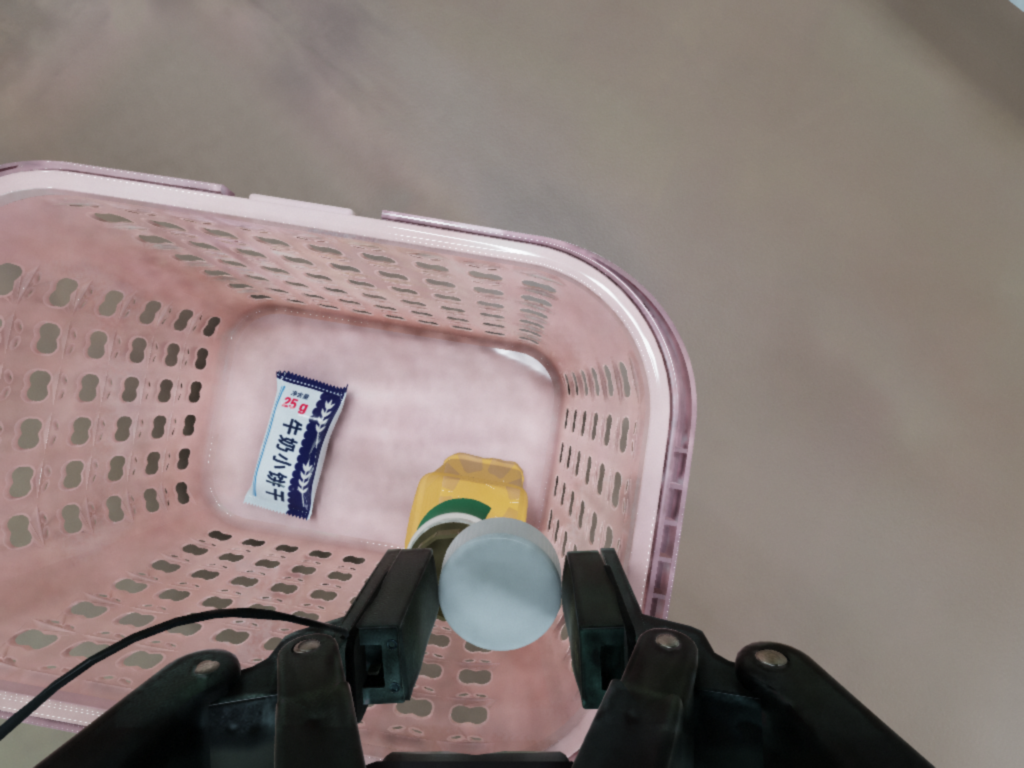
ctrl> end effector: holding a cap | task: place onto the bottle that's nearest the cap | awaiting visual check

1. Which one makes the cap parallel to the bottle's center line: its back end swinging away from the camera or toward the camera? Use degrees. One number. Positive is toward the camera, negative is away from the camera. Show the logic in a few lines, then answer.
Leading end at (501, 573)
10 mm back along its center line: (500, 589)
If it were straight, that would be at (500, 585)
The difference has a component of 4.7 px away from the camera
At about 3.28 px/mm, that's 4.7 / 3.28 = 1.4 mm
Its back end leans asin(1.4 / 10) = 8° that way, so its leading end points toward the camera
So: 8
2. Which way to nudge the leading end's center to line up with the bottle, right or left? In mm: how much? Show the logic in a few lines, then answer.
Leading end at (501, 573), bottle at (450, 577)
Gap along the axis ≈ 26.6 mm
Pushed straight on, it lands at (503, 549)
Its miss has a component of 44.7 px right
Scale that way ≈ 2.63 px/mm
Offset = 44.7 / 2.63 = 17.0 mm
So: 17.0 mm left
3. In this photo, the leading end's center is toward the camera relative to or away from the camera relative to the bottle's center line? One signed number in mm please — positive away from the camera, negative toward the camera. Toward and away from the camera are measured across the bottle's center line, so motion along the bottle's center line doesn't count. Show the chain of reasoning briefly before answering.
Leading end at (501, 573), bottle at (450, 577)
Gap along the axis ≈ 26.6 mm
Pushed straight on, it lands at (503, 549)
Its miss has a component of 40.2 px toward the camera
Scale that way ≈ 2.65 px/mm
Offset = 40.2 / 2.65 = 15.2 mm
So: -15.2
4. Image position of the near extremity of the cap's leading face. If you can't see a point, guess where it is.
(515, 518)
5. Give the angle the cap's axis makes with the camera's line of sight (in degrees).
28
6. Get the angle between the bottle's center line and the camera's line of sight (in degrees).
21
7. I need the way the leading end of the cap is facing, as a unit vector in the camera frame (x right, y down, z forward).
[0.02, -0.12, 0.99]
